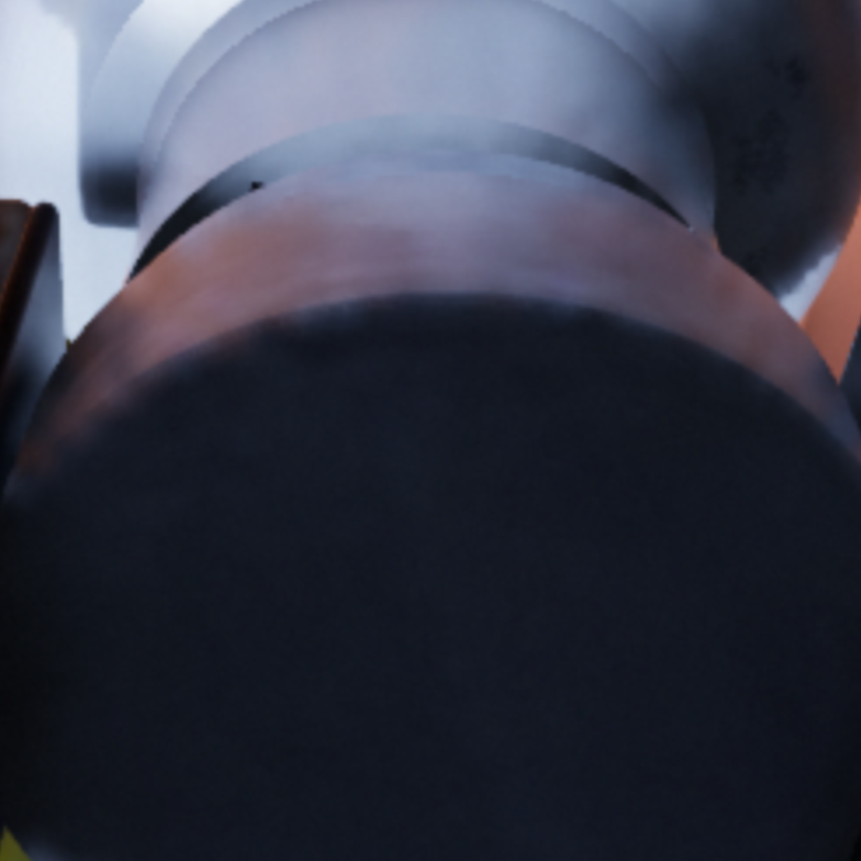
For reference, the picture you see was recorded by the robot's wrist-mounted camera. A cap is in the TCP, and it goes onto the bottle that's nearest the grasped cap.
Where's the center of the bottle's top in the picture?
[423, 392]

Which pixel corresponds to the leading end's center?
[435, 494]

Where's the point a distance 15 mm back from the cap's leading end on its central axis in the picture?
[441, 702]

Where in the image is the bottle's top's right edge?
[741, 392]

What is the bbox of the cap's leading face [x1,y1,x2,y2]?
[67, 149, 806, 764]

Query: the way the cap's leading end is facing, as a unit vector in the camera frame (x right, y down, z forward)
[0.01, -0.52, 0.85]

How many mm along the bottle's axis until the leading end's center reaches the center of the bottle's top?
5 mm

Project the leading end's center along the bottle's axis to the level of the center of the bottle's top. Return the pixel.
[435, 425]

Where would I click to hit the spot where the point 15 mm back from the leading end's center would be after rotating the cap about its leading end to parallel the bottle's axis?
[436, 735]

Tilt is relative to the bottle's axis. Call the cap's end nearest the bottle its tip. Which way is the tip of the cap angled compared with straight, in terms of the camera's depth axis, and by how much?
Away from the camera, 7.5°

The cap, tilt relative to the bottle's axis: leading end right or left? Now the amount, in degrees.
left, 0.8 deg

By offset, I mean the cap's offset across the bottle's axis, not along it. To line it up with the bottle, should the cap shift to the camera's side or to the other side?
the camera's side

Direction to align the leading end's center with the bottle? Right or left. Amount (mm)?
left, 1 mm

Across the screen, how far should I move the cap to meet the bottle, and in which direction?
1 mm to the left
